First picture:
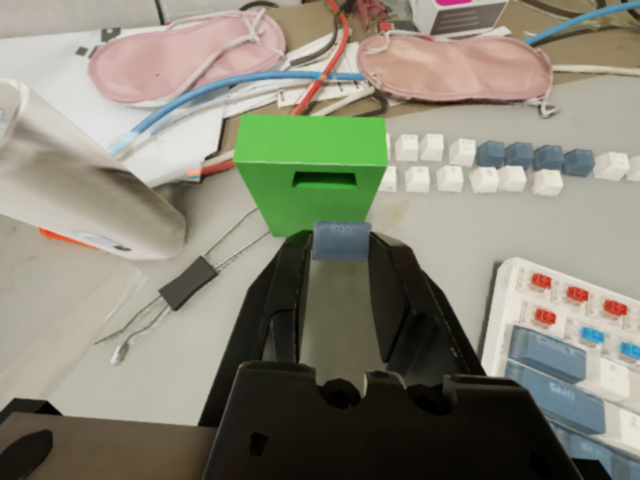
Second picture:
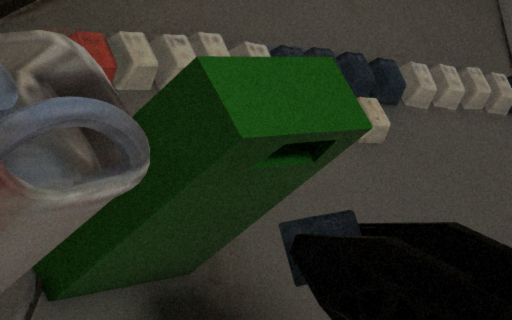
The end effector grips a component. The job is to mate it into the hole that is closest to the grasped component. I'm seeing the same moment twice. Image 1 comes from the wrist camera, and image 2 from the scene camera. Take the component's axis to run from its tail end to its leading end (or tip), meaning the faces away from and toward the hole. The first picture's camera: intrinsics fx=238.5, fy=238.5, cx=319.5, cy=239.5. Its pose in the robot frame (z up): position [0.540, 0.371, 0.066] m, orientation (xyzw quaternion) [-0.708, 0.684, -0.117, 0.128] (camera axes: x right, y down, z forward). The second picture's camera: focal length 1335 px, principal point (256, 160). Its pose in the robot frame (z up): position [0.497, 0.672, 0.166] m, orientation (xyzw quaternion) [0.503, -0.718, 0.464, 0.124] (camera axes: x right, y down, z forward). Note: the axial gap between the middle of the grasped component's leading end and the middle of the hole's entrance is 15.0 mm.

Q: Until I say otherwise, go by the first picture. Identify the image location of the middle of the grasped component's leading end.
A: (343, 221)
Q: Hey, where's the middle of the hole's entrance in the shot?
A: (324, 180)
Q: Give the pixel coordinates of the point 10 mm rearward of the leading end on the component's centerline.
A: (342, 243)
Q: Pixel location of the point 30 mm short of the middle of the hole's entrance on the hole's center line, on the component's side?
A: (322, 245)
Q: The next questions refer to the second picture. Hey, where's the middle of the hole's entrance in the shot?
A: (297, 153)
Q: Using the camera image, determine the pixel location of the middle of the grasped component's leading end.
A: (319, 214)
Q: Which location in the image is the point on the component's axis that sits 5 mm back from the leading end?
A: (323, 231)
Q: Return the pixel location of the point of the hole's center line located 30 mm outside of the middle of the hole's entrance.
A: (349, 246)
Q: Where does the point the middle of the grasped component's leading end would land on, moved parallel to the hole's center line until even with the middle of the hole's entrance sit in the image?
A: (294, 169)
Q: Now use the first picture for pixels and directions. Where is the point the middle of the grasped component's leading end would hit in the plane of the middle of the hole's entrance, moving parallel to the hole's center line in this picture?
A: (343, 192)
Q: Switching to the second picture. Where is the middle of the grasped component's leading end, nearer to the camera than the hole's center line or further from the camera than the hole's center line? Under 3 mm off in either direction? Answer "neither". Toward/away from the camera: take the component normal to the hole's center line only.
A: Further
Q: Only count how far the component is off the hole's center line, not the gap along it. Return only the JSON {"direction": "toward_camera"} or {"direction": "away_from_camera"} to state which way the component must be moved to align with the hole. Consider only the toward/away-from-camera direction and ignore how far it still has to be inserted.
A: {"direction": "toward_camera"}
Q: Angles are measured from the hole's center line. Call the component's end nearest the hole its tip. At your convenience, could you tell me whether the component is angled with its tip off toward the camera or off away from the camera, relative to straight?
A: Toward
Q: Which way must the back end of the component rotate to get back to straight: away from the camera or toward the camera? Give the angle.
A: Toward the camera, 10°
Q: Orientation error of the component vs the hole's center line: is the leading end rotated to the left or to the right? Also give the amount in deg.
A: 15° right
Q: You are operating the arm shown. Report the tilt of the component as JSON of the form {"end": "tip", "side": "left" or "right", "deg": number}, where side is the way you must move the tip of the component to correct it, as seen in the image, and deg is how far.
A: {"end": "tip", "side": "left", "deg": 15}
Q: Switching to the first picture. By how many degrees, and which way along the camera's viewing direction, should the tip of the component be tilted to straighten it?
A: 18° away from the camera
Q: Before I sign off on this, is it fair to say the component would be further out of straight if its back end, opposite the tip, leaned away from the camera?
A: Yes
